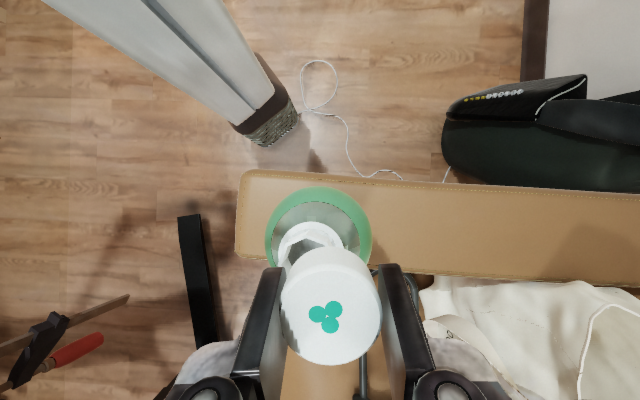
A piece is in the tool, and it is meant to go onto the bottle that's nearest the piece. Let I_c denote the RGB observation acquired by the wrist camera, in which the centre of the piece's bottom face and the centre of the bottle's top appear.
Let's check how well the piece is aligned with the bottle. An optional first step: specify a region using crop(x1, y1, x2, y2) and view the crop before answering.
crop(260, 170, 440, 350)
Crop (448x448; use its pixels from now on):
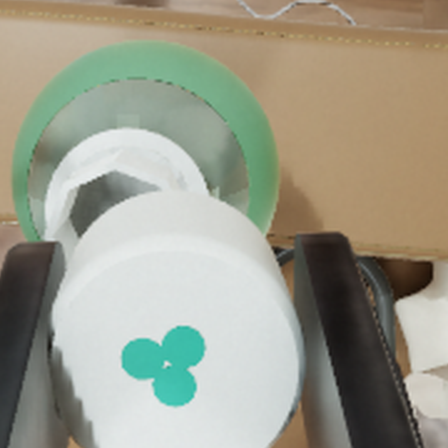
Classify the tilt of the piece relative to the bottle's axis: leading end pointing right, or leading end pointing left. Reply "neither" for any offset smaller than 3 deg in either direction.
neither
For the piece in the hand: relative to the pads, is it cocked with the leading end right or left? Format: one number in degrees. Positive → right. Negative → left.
-1
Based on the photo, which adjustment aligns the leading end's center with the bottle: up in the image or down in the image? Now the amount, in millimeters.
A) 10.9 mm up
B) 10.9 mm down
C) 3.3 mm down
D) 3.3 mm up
D
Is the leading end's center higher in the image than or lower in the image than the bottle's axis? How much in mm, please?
lower, 3.3 mm
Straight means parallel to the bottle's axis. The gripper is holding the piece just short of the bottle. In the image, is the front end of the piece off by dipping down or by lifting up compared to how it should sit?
up
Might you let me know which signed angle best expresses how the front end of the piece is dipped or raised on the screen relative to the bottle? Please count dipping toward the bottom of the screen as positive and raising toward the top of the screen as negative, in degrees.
-6°
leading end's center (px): [173, 296]
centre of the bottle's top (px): [116, 234]
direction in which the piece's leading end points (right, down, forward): [0.03, -0.12, 0.99]
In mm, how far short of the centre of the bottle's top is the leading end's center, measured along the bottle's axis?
Can't tell exactly from nearly end-on: about 15 to 28 mm. A side view would help.
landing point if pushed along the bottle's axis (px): [175, 254]
